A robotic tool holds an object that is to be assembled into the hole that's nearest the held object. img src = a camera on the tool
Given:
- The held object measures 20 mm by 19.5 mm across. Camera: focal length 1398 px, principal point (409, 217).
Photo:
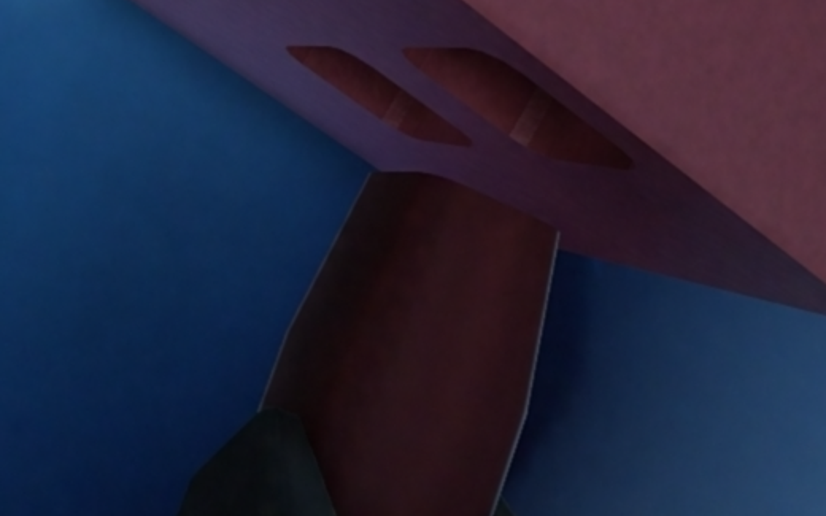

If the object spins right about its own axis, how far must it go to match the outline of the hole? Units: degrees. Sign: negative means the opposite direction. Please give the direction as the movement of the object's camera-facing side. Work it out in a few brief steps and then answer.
Across its leading end, its midline runs from (393, 170) to (528, 232)
Matched to the hole, that would run from (394, 170) to (528, 232)
So it's rolled about 0°
Final answer: 0
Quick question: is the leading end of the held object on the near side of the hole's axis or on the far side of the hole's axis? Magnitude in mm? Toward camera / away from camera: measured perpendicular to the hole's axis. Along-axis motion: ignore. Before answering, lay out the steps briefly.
Leading end at (463, 202), hole at (516, 108)
Gap along the axis ≈ 11.3 mm
Pushed straight in, it lands at (519, 103)
Its miss has a component of 5.9 px to the near side
Scale that way ≈ 2.46 px/mm
Offset = 5.9 / 2.46 = 2.4 mm
Final answer: Near side, 2.4 mm
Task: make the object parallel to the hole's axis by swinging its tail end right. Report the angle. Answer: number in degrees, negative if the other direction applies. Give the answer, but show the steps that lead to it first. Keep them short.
Leading end at (463, 202)
20 mm back along its center line: (394, 398)
If it were straight, that would be at (359, 382)
The difference has a component of 38.7 px right
At about 10.55 px/mm, that's 38.7 / 10.55 = 3.7 mm
Its tail end leans asin(3.7 / 20) = 11° that way, so its leading end points left
Final answer: -11
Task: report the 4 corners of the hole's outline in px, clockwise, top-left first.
(387, 46), (489, 47), (653, 173), (537, 157)
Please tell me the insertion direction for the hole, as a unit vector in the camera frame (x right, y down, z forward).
[0.50, -0.86, 0.14]
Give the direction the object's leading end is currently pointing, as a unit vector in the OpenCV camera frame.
[0.33, -0.93, 0.14]
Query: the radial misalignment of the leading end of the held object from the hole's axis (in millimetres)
2.4 mm
